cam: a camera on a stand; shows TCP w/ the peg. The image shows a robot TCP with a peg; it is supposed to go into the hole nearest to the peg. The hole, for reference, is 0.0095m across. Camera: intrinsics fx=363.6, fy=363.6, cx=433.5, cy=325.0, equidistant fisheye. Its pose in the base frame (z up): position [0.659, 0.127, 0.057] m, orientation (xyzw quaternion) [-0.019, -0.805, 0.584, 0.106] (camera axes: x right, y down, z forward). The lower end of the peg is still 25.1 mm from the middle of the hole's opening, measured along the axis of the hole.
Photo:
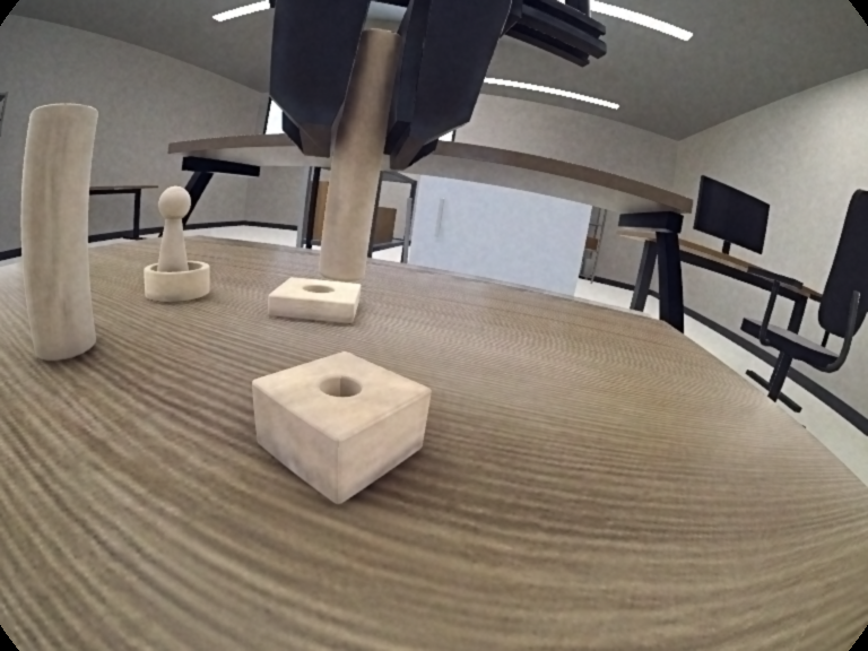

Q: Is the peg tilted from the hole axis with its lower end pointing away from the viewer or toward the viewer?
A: Away

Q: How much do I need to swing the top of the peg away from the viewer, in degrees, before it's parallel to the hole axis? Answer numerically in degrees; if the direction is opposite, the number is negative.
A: 5

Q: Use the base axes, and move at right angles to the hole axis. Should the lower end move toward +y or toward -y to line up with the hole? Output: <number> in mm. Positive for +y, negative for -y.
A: -3

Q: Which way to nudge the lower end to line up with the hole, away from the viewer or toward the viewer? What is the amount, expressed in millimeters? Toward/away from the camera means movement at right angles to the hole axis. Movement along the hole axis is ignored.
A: Away, 3 mm

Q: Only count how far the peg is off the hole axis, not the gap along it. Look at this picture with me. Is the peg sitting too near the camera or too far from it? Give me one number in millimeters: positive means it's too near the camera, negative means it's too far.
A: +3 mm

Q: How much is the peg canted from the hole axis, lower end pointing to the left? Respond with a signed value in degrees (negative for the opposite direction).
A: 1

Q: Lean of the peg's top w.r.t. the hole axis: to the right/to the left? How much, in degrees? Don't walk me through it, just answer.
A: Right, 1 degree

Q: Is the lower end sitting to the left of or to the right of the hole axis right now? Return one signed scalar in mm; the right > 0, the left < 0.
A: -1

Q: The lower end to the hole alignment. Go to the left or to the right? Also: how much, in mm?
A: Right, 1 mm

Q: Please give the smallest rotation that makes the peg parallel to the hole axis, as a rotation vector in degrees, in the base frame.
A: [5, 1, 0]

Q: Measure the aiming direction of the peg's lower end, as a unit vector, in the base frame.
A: [0.02, -0.08, -1.00]

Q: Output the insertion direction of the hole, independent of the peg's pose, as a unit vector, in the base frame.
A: [0.00, 0.00, -1.00]
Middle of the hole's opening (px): (340, 384)
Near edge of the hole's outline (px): (340, 395)
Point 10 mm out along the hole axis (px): (342, 343)
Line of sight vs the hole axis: 62 degrees
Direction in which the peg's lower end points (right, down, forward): [-0.18, 0.91, 0.37]
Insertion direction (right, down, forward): [-0.15, 0.94, 0.30]
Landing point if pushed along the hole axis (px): (333, 391)
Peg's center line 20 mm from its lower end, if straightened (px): (353, 171)
